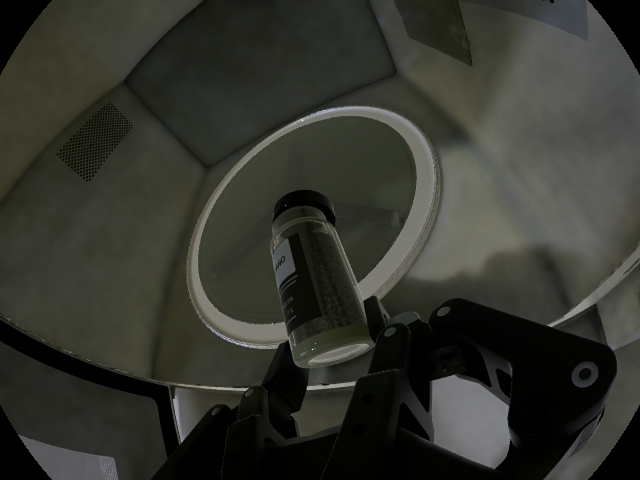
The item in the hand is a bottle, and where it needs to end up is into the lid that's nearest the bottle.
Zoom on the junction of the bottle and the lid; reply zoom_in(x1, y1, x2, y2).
zoom_in(170, 180, 460, 470)
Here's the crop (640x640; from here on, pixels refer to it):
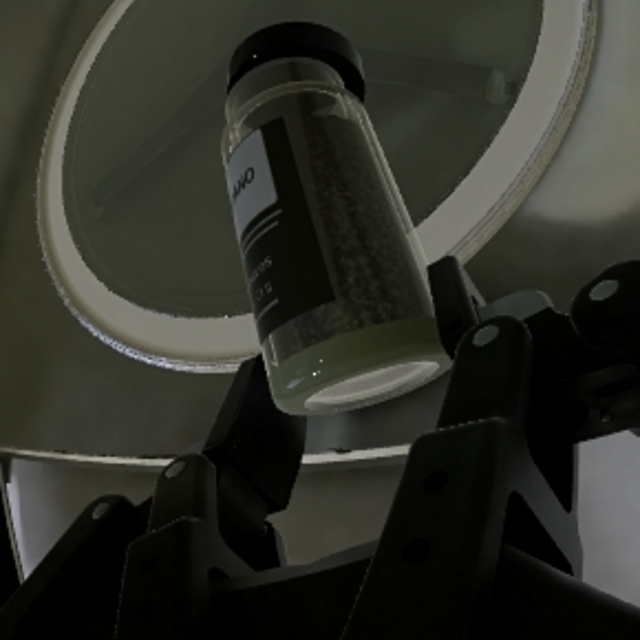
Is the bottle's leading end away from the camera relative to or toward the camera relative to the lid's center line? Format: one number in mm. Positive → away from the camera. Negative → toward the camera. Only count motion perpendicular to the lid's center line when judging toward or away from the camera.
-3.5
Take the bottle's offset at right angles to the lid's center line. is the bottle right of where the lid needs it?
no
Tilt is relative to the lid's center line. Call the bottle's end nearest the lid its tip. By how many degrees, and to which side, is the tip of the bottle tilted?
11° to the left
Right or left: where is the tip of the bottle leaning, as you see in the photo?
left
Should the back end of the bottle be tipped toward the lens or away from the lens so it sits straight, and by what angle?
Away from the lens, 2°
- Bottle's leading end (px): (285, 103)
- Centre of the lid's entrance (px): (296, 97)
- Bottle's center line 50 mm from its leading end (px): (326, 241)
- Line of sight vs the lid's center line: 47°
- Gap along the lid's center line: 5.7 mm
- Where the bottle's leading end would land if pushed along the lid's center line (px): (285, 90)
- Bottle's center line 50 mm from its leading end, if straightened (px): (289, 249)
